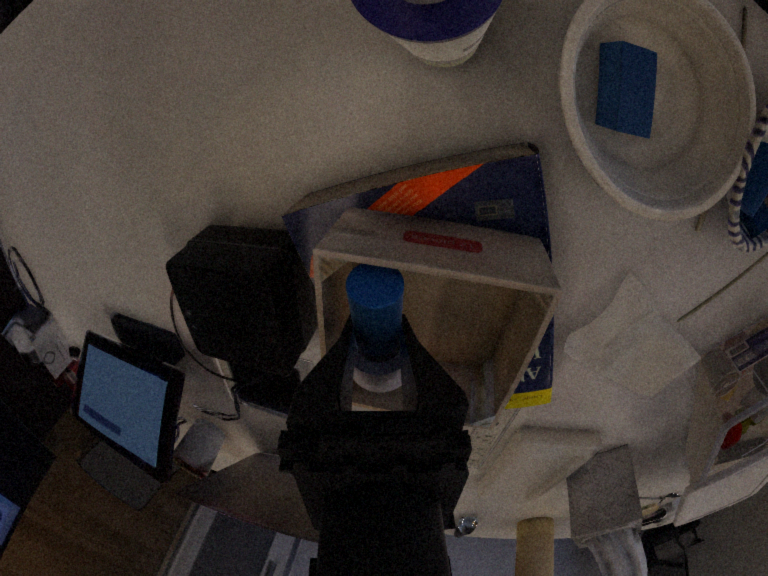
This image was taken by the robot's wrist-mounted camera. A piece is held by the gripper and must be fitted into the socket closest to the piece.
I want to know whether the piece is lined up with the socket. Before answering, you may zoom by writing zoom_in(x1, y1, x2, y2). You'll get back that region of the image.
zoom_in(280, 250, 440, 410)
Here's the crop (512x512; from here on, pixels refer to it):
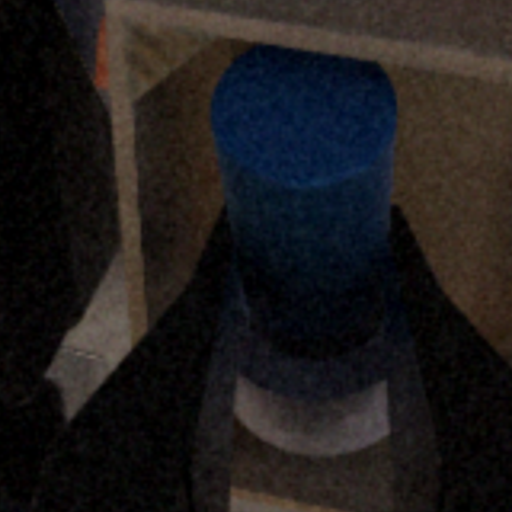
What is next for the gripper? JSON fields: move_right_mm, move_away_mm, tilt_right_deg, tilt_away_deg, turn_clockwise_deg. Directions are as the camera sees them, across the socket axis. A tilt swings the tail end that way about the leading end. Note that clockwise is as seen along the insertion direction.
{"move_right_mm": 0.3, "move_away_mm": -1.6, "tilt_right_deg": 0, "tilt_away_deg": 2, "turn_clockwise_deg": 0}
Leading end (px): (313, 274)
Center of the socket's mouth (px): (316, 290)
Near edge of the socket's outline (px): (322, 359)
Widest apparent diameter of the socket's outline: 151 px
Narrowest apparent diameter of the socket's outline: 133 px
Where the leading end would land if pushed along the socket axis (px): (314, 283)
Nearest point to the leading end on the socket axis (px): (315, 281)
